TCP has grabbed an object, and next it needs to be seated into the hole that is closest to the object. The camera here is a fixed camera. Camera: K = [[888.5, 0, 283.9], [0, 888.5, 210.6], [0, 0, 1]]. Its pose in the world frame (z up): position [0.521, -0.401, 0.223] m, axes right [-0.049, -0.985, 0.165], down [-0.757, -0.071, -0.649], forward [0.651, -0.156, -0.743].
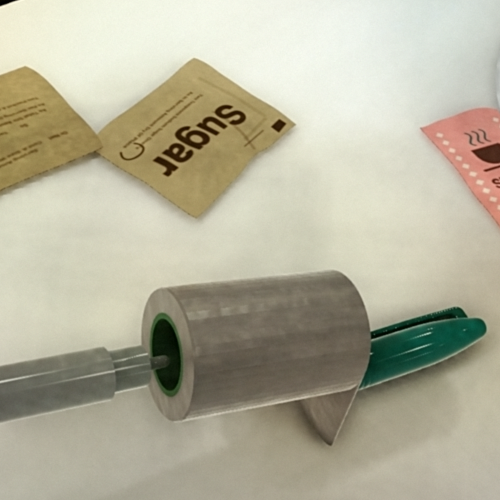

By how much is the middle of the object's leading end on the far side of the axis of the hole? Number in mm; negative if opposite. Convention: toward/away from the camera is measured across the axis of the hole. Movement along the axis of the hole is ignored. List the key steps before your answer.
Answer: Leading end at (169, 360), hole at (165, 354)
Gap along the axis ≈ 0.9 mm
Pushed straight in, it lands at (173, 359)
Its miss has a component of 6.5 px nearer to the camera
Scale that way ≈ 1.68 px/mm
Offset = 6.5 / 1.68 = 3.9 mm
So: -3.9
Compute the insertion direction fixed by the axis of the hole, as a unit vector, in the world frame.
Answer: [0.33, -0.92, -0.20]
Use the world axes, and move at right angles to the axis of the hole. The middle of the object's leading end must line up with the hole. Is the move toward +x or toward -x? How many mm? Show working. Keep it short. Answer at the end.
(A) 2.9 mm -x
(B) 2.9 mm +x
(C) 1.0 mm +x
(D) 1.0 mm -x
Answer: Move toward the bottom of the picture ≈ -1.4 mm, along [-0.84, -0.19, -0.51]
Move further from the camera ≈ 3.9 mm, along [0.43, 0.34, -0.84]
x: -1.4 × -0.84 + 3.9 × 0.43 = 2.9 mm
So: B
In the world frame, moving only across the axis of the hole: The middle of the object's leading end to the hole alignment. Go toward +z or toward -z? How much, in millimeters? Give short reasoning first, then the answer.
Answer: Move toward the bottom of the picture ≈ -1.4 mm, along [-0.84, -0.19, -0.51]
Move further from the camera ≈ 3.9 mm, along [0.43, 0.34, -0.84]
z: -1.4 × -0.51 + 3.9 × -0.84 = -2.6 mm
So: 2.6 mm -z
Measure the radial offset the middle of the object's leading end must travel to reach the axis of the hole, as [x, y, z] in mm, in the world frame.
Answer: [2.8, 1.6, -2.5]
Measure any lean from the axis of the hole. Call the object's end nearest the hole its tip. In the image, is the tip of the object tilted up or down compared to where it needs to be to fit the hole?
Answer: up
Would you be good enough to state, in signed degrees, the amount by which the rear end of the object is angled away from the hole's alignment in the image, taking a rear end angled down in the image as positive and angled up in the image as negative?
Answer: +3°
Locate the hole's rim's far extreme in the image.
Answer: (152, 356)
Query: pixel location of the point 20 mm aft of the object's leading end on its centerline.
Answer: (84, 377)
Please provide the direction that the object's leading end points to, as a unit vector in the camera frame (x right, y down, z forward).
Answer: [0.84, -0.09, 0.54]
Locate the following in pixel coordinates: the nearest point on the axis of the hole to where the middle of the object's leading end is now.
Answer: (162, 355)
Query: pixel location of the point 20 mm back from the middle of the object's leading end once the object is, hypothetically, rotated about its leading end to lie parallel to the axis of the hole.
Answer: (83, 373)
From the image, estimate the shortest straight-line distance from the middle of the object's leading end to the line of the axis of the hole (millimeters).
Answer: 4.1
